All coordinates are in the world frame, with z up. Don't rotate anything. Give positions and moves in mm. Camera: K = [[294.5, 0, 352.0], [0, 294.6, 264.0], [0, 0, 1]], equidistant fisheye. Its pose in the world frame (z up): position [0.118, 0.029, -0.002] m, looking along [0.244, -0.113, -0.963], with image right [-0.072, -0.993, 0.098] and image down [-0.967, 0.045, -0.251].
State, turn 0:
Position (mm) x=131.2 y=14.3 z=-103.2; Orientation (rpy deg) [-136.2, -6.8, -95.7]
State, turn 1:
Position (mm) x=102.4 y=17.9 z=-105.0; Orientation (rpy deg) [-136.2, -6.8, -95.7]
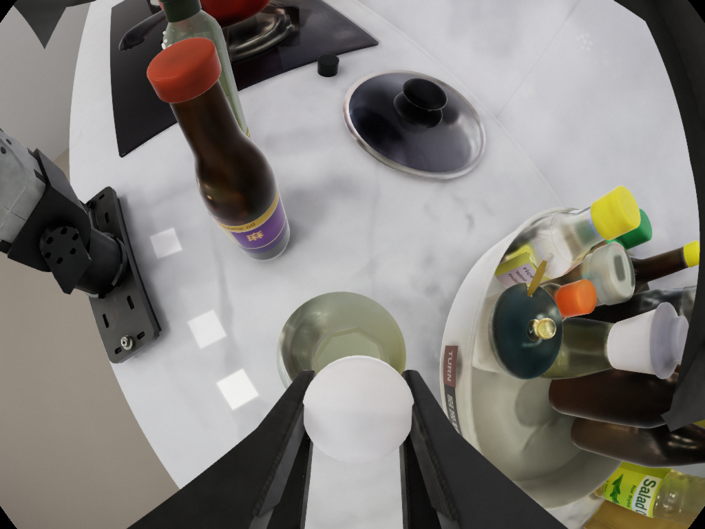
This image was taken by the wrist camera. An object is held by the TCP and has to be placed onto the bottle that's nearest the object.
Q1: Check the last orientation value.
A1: [-136.2, -6.8, -95.7]
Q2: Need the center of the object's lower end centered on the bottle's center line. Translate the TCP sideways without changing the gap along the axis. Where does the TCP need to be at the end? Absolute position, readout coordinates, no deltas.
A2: x=114.1 y=18.3 z=-105.0
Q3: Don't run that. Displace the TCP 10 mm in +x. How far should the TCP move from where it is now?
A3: x=10.0 y=0.0 z=0.0
